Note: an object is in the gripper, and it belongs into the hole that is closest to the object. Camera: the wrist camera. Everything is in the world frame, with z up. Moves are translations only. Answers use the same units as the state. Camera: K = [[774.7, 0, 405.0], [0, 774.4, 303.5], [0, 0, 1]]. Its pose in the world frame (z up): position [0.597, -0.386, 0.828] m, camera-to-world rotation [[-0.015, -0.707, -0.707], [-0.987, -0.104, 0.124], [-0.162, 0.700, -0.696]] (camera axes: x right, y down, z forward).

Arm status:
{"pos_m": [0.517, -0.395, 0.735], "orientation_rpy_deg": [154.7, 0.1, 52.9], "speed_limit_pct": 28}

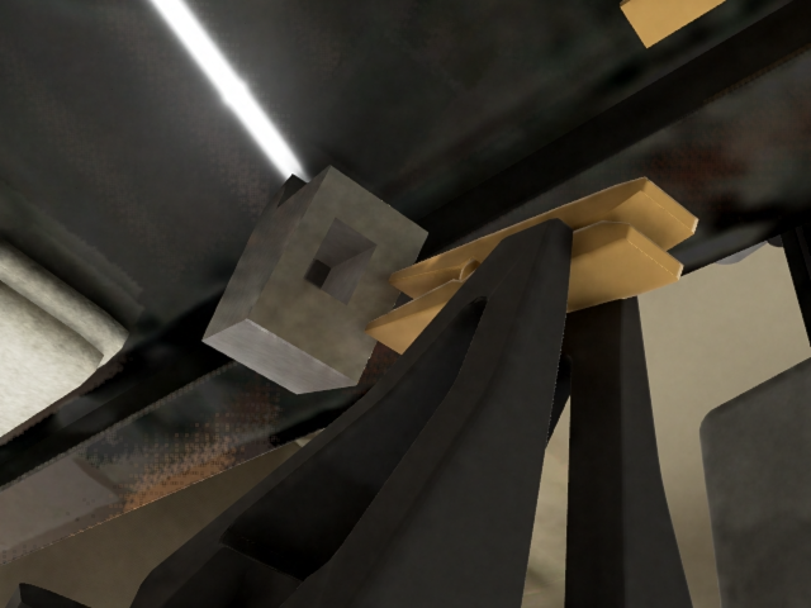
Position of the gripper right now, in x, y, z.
[0.517, -0.395, 0.735]
